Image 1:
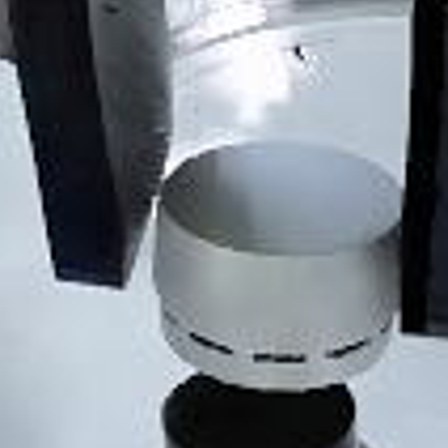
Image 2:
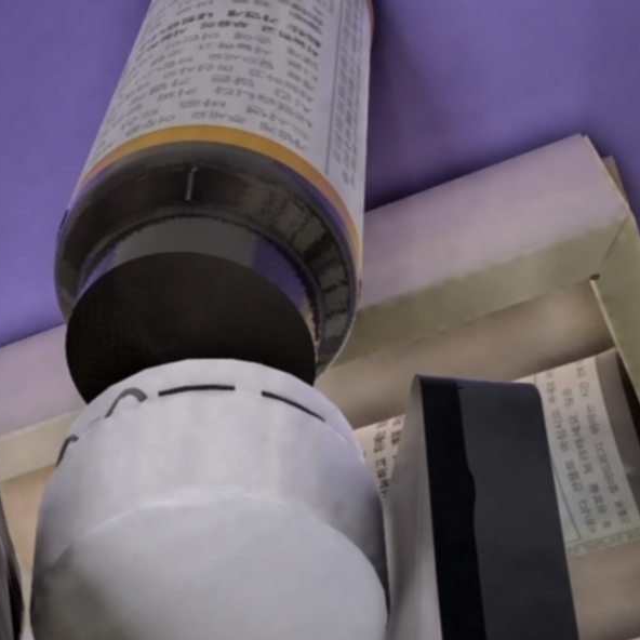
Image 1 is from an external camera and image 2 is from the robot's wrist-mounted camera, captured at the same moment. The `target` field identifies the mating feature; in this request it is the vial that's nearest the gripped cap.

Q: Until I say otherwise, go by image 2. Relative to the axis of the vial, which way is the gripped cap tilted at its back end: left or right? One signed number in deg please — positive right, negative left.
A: 6
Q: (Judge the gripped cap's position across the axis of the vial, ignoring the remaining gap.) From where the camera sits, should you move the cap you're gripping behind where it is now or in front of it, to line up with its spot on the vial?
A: In front
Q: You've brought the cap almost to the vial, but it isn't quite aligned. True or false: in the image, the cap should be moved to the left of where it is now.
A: True
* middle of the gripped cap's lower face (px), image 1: [274, 325]
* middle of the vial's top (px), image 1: [257, 409]
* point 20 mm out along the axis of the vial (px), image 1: [240, 222]
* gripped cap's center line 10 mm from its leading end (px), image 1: [279, 228]
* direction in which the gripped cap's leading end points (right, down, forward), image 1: [0.06, 0.87, 0.49]
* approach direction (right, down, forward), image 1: [0.16, 0.88, 0.45]
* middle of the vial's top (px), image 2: [190, 361]
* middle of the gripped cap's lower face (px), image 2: [212, 482]
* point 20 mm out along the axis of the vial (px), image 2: [149, 548]
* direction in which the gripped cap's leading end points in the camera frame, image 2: [-0.09, -0.61, 0.79]
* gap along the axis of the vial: 10.8 mm
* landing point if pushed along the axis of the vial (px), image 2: [228, 388]
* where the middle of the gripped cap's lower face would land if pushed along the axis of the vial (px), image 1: [283, 425]
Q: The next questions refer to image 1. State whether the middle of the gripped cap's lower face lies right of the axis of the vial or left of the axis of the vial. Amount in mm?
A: 2.3 mm right
